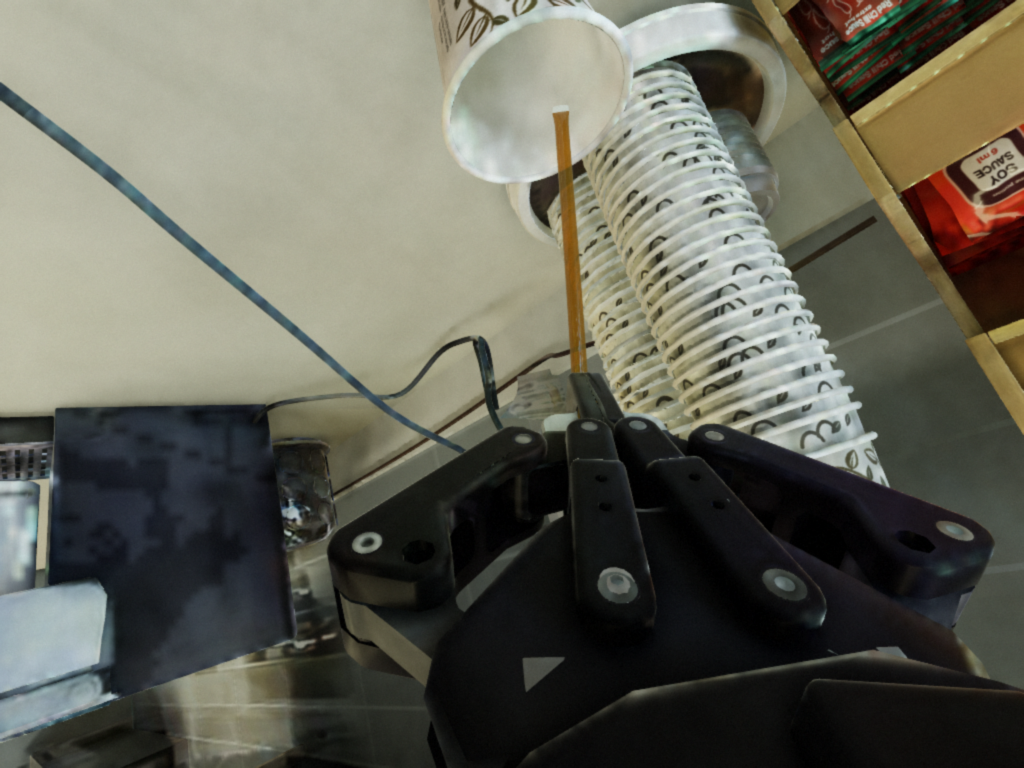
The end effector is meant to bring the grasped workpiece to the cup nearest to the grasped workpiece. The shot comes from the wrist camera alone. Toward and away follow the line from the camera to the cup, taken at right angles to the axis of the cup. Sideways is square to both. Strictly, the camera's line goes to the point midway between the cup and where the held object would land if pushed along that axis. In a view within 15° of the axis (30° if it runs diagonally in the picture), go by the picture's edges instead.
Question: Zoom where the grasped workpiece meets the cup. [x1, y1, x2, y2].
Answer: [420, 0, 770, 350]
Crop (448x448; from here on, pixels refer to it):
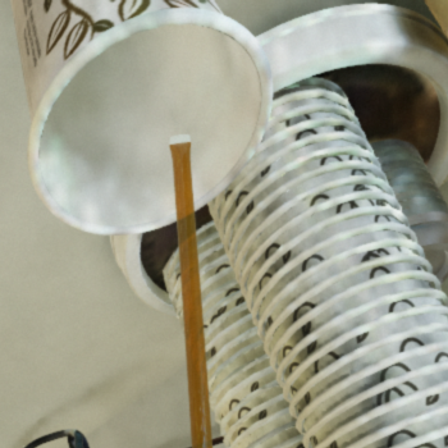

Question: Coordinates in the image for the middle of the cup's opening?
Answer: (152, 145)

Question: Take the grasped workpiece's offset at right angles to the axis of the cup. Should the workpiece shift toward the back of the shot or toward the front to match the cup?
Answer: Toward the back

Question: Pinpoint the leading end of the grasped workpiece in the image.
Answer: (179, 134)

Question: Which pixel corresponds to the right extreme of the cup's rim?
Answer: (264, 83)

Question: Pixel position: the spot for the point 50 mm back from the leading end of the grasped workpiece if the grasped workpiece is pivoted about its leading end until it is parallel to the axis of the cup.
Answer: (226, 250)

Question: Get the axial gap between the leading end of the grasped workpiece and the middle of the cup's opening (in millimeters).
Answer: 3.8 mm

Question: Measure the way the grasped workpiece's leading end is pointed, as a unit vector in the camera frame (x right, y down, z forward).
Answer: [-0.03, -0.96, 0.28]

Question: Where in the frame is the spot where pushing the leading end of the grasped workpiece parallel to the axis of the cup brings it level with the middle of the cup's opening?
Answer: (176, 126)

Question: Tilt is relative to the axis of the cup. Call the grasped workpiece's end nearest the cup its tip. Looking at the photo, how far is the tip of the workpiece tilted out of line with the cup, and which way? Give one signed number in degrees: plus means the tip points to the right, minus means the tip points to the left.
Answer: 14°
